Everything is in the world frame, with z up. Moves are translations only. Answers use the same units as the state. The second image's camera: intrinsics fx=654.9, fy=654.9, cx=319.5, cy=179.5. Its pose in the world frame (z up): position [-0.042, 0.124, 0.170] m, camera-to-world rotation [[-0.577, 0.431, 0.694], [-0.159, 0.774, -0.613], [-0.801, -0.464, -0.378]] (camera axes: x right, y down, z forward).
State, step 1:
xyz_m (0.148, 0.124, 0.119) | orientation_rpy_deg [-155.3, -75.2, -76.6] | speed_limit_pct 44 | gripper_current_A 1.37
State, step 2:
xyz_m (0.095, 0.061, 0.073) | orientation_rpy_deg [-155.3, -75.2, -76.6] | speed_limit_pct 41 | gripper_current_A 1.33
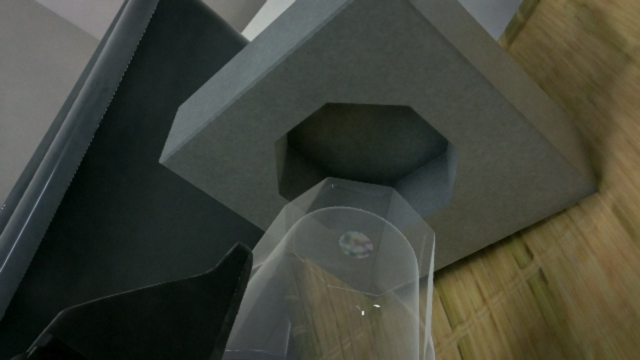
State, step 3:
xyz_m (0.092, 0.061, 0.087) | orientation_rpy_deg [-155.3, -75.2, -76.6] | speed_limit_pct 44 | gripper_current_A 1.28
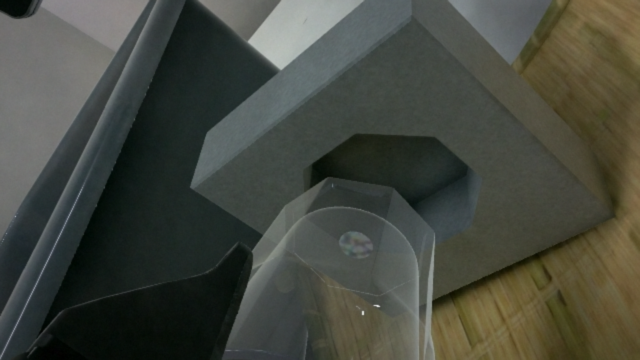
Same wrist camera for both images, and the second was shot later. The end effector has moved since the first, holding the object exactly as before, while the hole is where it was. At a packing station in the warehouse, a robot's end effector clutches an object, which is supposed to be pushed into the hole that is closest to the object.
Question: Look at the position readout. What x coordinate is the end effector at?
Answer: 0.092 m
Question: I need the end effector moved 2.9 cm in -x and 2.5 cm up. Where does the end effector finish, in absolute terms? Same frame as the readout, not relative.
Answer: (0.063, 0.061, 0.112)
